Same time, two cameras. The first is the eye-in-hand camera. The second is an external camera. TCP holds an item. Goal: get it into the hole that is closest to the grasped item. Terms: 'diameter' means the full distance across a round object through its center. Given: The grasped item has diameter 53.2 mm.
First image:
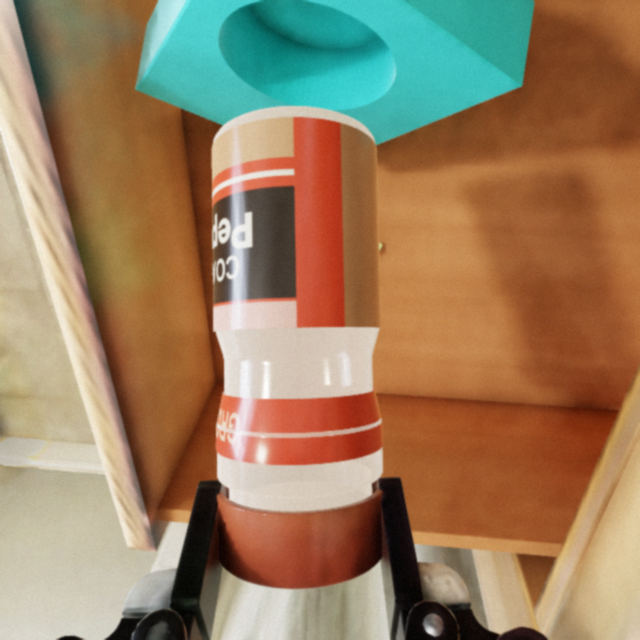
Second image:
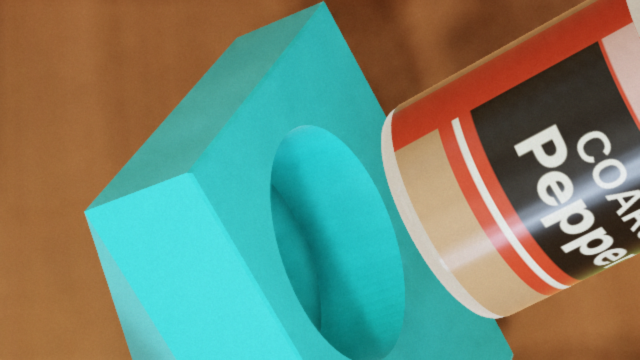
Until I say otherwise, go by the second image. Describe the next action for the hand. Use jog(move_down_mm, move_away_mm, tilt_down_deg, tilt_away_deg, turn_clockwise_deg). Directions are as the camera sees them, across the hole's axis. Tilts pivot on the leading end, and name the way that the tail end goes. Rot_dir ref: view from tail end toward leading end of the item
jog(-1.5, -1.9, 9, -5, 0)
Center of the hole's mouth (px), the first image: (307, 64)
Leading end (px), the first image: (294, 141)
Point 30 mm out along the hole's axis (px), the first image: (292, 154)
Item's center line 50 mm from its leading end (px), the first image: (297, 293)
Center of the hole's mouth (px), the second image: (341, 242)
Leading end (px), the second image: (439, 217)
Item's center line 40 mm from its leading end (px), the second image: (595, 136)
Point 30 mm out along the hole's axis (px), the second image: (454, 205)
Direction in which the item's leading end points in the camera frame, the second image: [-0.81, 0.45, 0.37]
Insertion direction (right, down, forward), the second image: [-0.83, 0.30, 0.47]
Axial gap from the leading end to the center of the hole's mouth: 25 mm
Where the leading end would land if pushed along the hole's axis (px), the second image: (347, 247)
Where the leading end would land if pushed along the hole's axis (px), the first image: (306, 68)
